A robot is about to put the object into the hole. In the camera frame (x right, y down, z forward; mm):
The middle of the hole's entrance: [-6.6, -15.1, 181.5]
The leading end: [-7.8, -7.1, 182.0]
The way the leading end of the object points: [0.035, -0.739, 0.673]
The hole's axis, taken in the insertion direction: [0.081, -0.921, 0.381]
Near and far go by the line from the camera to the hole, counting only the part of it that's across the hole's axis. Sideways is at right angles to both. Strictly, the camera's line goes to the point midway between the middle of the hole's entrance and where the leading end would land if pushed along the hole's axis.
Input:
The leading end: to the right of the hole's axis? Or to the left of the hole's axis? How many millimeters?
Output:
Left, 0.4 mm

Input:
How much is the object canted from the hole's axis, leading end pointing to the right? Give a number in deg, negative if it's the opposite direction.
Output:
-1

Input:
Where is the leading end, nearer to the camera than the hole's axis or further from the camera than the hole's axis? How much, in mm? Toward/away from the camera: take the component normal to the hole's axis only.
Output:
Further, 3.6 mm

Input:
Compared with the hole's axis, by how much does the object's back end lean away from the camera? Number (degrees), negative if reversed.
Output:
-20
